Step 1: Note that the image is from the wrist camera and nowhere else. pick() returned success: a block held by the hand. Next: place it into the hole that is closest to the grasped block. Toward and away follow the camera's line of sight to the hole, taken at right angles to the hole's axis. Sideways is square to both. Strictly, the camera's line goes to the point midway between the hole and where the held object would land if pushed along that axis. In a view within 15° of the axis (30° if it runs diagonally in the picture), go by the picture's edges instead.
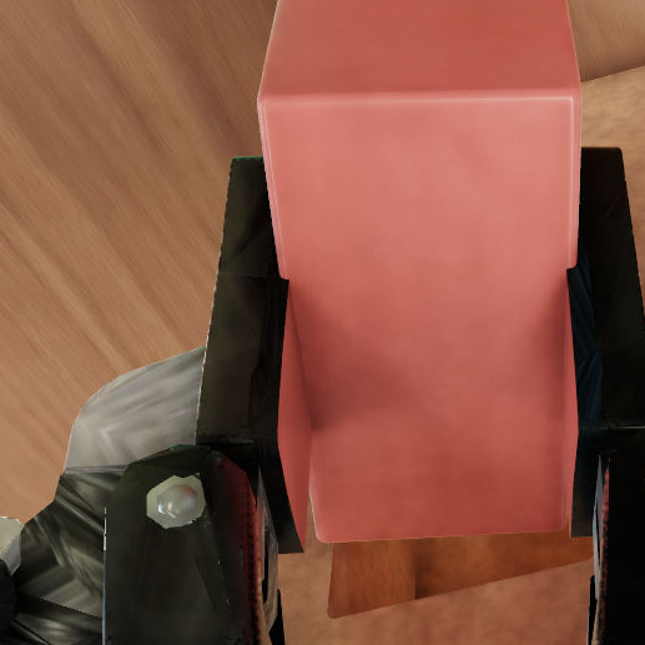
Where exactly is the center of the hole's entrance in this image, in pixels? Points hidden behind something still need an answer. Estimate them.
(460, 478)
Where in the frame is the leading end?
(442, 449)
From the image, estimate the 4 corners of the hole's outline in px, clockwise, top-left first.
(346, 410), (577, 353), (595, 559), (326, 620)
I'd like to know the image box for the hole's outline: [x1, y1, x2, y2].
[326, 353, 595, 620]
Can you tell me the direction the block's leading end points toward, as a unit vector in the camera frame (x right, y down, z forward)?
[-0.03, 0.80, 0.60]
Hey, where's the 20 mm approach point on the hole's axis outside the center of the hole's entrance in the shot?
(404, 374)
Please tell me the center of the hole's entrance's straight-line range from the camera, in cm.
17.0 cm
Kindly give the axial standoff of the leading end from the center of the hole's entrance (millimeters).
6.4 mm
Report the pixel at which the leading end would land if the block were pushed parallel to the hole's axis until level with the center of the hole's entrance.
(459, 480)
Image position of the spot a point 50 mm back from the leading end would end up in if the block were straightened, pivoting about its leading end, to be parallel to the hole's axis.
(274, 138)
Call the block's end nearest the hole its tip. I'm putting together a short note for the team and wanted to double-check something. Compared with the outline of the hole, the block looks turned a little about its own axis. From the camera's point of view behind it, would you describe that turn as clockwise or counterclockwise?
Counterclockwise
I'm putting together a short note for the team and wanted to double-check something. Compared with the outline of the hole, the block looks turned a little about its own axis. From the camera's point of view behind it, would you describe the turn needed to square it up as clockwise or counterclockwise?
Clockwise
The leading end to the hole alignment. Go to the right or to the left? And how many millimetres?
right, 0.2 mm
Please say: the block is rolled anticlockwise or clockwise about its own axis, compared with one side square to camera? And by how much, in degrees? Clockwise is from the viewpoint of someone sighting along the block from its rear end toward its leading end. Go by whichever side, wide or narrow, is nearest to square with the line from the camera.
clockwise, 2°
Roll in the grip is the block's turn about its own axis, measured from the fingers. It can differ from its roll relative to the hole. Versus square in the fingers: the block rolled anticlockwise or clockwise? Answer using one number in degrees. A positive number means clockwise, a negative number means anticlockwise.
0
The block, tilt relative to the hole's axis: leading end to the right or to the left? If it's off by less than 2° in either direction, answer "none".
left
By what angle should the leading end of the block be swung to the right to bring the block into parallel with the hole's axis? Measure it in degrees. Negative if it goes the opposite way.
17
